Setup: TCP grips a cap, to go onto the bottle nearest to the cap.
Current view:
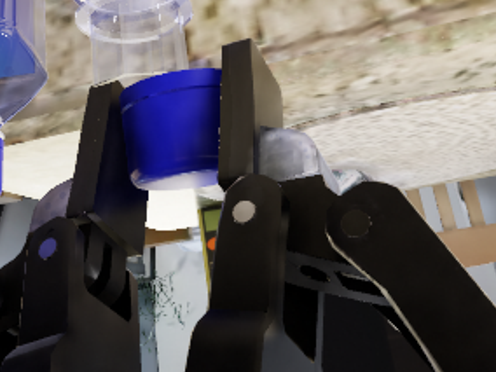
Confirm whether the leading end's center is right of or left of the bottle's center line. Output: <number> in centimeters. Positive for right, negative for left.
1.04
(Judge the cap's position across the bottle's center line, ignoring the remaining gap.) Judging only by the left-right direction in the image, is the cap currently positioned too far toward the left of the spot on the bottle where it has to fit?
No
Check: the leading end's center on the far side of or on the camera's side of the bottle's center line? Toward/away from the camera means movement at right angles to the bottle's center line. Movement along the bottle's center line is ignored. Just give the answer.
camera's side
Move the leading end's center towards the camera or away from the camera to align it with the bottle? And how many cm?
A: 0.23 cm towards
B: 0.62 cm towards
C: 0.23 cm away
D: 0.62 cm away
D
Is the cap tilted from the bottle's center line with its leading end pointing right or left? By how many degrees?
1° left
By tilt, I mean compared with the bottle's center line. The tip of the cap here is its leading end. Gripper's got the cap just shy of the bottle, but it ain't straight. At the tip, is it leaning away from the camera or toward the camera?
Toward
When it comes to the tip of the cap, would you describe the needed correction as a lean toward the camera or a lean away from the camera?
Away
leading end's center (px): (182, 90)
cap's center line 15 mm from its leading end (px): (191, 149)
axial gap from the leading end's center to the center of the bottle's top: 0.34 cm
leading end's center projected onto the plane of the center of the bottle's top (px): (181, 77)
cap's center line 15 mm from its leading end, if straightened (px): (189, 149)
